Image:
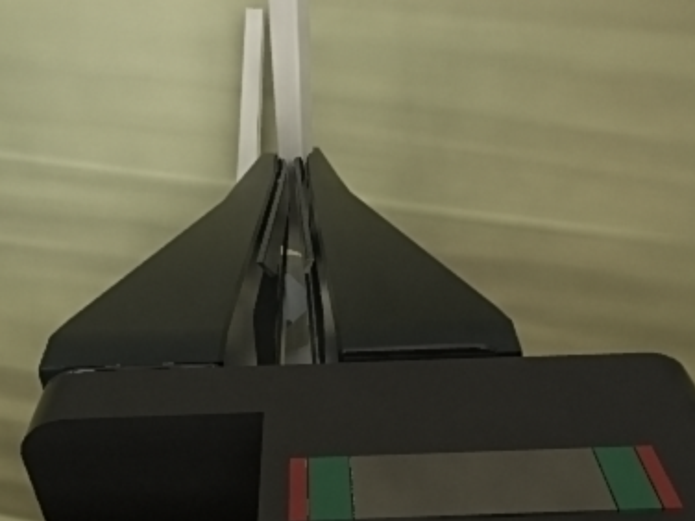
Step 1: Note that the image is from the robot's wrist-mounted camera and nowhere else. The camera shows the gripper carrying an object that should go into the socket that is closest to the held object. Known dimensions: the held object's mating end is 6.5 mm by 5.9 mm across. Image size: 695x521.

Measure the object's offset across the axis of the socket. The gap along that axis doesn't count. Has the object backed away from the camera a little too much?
Yes
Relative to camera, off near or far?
Far
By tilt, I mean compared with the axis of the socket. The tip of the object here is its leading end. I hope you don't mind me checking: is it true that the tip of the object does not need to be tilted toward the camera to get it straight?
Yes
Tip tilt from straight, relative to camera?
14° toward the camera.
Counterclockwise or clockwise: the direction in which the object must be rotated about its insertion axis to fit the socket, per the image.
clockwise
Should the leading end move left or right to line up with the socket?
Left
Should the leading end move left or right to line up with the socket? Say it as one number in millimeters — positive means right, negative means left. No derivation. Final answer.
-4.8
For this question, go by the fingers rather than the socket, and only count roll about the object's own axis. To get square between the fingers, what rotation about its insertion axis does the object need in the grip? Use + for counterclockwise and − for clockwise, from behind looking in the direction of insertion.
28°
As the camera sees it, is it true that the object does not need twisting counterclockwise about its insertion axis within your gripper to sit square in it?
No
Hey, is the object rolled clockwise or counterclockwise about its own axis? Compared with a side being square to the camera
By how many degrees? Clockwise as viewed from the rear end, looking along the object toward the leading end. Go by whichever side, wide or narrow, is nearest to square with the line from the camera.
Clockwise, 30°
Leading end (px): (299, 244)
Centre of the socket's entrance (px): (283, 299)
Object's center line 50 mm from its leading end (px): (291, 56)
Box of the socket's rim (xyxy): [249, 269, 317, 332]
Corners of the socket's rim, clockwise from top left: (249, 298), (284, 269), (317, 300), (282, 332)
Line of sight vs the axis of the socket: 32°
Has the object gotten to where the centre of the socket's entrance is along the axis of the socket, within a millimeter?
No
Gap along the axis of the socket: 10.5 mm
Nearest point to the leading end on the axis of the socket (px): (281, 273)
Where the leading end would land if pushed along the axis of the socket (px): (300, 270)
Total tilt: 14°
